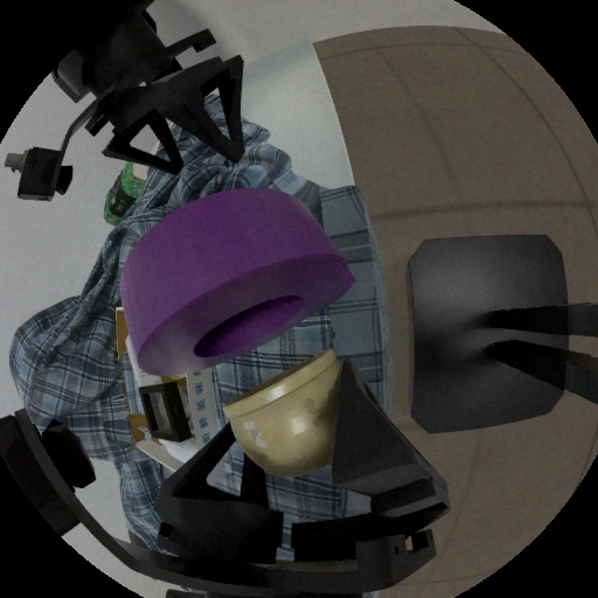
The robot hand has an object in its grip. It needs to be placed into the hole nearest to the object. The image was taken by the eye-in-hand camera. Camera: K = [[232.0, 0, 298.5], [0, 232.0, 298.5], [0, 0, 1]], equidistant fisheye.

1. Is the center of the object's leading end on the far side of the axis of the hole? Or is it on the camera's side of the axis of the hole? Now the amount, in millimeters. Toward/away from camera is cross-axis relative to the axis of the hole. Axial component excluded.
Can't tell exactly from this view: probably between 13 mm to the camera's side and 0 mm. A closer look or another angle would help.
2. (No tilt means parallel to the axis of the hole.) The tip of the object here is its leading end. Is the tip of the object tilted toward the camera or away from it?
toward
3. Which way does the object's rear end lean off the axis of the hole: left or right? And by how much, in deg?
Right, 1°
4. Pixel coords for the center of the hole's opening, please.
(250, 329)
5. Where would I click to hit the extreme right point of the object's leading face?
(329, 348)
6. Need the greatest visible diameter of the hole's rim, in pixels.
122 px
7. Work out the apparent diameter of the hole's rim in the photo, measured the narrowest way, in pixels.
33 px
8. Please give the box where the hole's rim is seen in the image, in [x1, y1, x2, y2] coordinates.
[193, 295, 304, 357]
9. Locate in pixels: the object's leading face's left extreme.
(223, 405)
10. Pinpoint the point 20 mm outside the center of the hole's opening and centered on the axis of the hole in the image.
(265, 357)
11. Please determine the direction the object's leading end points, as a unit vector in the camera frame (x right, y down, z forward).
[-0.49, -0.85, 0.20]
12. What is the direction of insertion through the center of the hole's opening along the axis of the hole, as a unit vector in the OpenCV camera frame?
[-0.49, -0.83, 0.27]
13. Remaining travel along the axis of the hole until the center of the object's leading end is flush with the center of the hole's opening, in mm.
35 mm
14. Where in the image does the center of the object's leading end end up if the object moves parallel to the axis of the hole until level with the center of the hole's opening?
(249, 325)
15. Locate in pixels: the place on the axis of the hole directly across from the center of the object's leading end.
(276, 378)
